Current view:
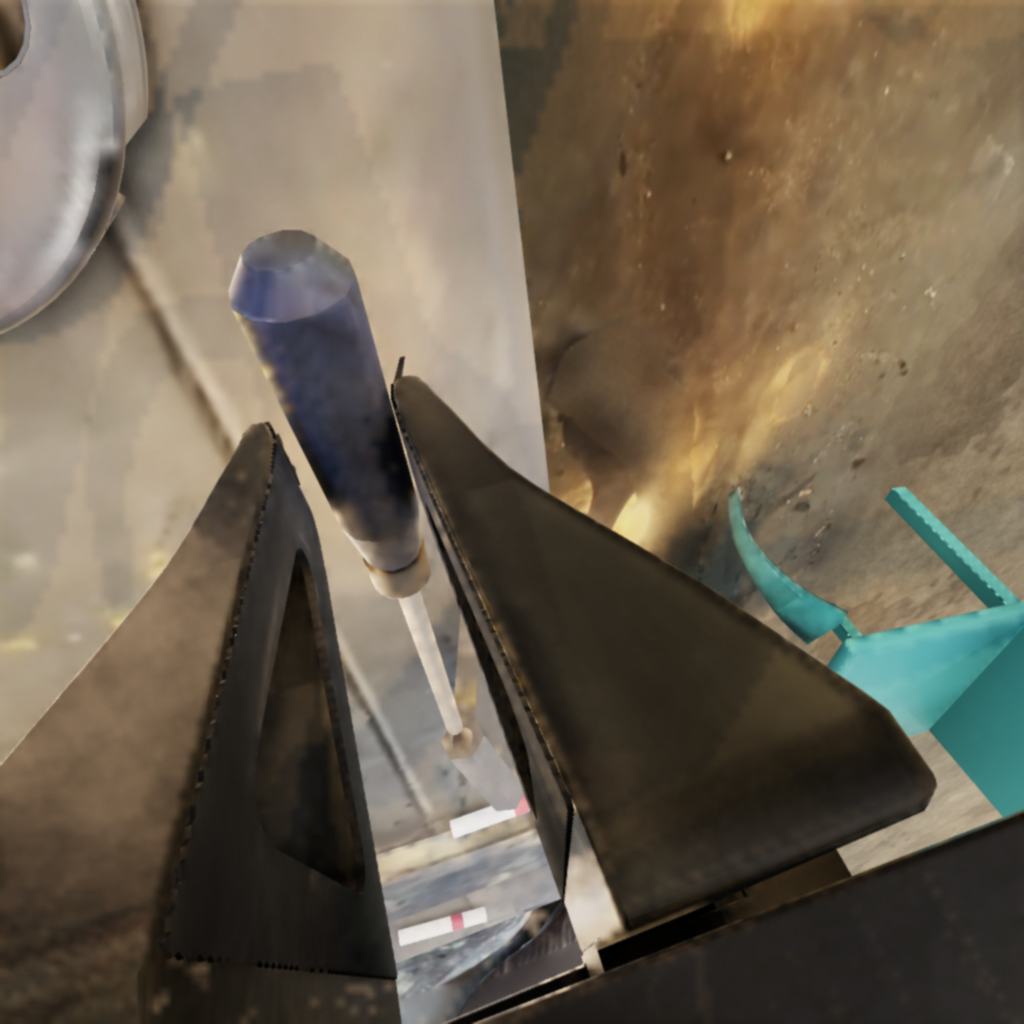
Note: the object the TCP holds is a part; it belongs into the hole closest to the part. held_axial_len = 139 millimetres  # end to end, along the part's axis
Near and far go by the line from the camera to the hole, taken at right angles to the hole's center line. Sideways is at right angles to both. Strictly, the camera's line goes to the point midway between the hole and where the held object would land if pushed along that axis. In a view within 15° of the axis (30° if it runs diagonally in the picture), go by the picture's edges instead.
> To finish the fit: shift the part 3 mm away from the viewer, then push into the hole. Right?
Not yet. Swing the part's tail end 7° to the left and 12° away from the viewer, pivoting on its leading end. Then make that move, and guide it straight in.

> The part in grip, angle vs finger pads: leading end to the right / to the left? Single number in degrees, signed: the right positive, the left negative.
0

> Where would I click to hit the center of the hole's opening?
(462, 738)

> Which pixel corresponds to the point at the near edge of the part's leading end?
(459, 733)

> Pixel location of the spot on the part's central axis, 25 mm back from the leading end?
(441, 690)

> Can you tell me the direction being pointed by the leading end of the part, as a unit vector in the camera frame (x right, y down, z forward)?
[0.06, 0.62, 0.78]

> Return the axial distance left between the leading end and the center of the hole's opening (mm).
11

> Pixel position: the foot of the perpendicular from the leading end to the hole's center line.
(448, 722)

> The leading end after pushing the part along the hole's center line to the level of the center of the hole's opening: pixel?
(468, 744)

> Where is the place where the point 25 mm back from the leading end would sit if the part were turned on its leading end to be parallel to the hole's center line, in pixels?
(419, 684)
